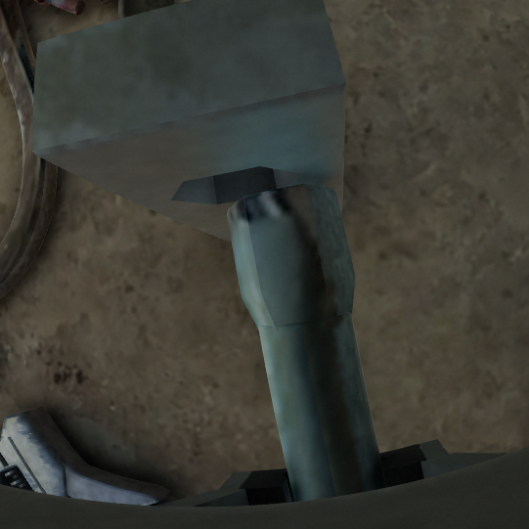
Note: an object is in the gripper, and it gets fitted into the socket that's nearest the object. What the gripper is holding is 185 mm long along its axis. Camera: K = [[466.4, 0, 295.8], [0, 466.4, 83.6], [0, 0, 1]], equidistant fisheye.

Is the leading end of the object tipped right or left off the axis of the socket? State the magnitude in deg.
0.9 degrees right
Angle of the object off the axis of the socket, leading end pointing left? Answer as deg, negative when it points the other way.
-0.9
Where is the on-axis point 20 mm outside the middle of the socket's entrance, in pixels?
(251, 276)
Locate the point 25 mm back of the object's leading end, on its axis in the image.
(298, 299)
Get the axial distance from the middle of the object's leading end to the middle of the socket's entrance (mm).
2
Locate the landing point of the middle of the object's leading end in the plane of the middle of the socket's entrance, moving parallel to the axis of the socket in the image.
(278, 190)
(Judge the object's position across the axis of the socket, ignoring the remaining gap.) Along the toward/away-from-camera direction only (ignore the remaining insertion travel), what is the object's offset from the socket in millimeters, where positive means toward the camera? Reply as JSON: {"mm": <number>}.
{"mm": -11}
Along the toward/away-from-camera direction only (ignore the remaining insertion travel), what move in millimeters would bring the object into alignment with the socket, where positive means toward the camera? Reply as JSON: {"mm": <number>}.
{"mm": 11}
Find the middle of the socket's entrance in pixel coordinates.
(235, 188)
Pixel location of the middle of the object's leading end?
(280, 198)
